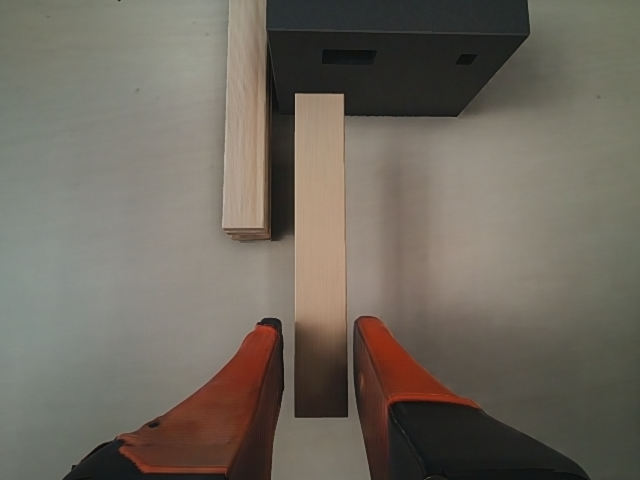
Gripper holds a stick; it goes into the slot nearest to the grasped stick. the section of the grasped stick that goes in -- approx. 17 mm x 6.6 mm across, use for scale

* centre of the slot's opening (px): (348, 57)
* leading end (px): (319, 97)
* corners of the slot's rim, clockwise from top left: (322, 49), (377, 50), (372, 65), (321, 64)
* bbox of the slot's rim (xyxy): [321, 49, 377, 65]
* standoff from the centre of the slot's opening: 15.2 mm
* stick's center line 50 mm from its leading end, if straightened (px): (320, 237)
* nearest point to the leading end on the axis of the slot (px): (349, 97)
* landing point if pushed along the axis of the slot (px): (319, 57)
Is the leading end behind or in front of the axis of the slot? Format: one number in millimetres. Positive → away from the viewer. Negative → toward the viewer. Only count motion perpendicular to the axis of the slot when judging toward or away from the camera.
-0.6
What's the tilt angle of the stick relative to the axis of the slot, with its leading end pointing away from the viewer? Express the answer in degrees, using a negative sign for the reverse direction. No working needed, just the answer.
-1
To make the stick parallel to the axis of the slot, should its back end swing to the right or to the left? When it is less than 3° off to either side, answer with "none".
none
